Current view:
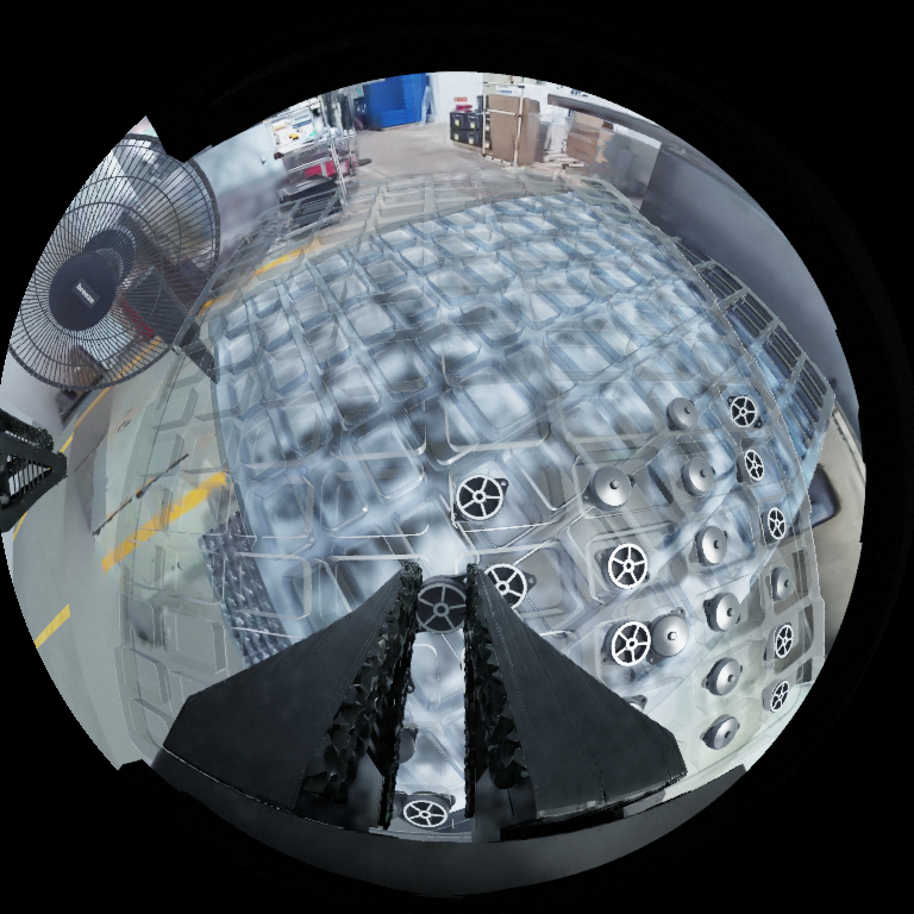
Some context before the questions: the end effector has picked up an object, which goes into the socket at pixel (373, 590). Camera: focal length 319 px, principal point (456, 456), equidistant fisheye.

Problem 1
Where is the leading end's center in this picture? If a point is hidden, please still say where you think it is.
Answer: (442, 601)
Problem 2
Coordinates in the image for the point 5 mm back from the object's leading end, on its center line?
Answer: (441, 607)
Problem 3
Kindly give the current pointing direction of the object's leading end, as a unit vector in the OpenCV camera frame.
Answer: [0.01, 0.08, 1.00]
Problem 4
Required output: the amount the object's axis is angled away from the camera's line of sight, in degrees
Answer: 22°
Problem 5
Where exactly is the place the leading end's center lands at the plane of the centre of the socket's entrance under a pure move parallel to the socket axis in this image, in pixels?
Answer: (443, 601)
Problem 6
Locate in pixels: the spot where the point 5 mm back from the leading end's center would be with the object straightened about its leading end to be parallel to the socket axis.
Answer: (441, 602)
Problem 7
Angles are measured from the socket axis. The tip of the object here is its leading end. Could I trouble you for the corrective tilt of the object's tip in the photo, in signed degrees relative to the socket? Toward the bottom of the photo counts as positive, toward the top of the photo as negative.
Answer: +18°
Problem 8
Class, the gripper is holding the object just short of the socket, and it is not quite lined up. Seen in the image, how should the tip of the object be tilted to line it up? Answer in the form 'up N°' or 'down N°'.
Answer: down 18°
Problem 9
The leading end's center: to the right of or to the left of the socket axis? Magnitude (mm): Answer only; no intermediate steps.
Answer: right, 24.8 mm
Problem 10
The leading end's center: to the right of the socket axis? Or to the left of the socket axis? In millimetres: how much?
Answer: right, 24.8 mm
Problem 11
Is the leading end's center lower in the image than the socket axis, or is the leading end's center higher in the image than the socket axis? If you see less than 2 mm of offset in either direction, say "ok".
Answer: lower
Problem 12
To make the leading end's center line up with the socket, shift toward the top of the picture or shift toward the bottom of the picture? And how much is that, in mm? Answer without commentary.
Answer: up, 2.5 mm
